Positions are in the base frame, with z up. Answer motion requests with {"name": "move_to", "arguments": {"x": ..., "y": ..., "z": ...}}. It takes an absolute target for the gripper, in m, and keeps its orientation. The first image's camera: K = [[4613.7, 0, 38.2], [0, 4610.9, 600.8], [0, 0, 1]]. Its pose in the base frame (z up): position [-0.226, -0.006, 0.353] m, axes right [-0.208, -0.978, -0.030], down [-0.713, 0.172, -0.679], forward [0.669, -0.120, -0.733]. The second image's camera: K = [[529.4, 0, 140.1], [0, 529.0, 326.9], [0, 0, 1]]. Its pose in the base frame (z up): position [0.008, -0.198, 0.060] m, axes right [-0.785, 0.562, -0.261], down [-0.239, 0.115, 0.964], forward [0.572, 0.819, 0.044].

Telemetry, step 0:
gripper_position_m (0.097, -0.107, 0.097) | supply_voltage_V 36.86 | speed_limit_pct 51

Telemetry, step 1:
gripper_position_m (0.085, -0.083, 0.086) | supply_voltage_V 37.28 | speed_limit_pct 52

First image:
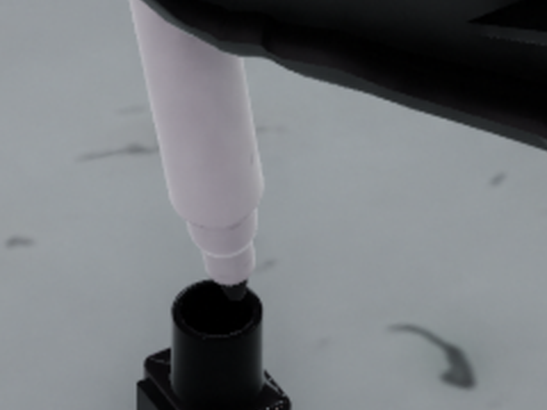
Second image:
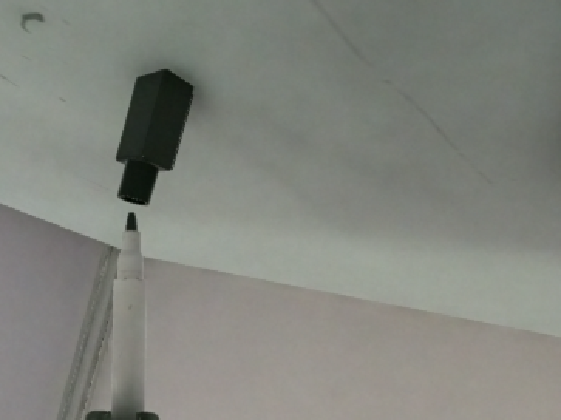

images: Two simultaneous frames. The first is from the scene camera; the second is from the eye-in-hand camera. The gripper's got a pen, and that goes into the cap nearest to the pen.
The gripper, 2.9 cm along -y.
{"name": "move_to", "arguments": {"x": 0.085, "y": -0.112, "z": 0.086}}
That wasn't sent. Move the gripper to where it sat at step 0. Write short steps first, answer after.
Now at (0.085, -0.083, 0.086)
Move by (0.012, -0.024, 0.011)
x: 0.085 + 0.012 = 0.097
y: -0.083 - 0.024 = -0.107
z: 0.086 + 0.011 = 0.097
So: {"name": "move_to", "arguments": {"x": 0.097, "y": -0.107, "z": 0.097}}
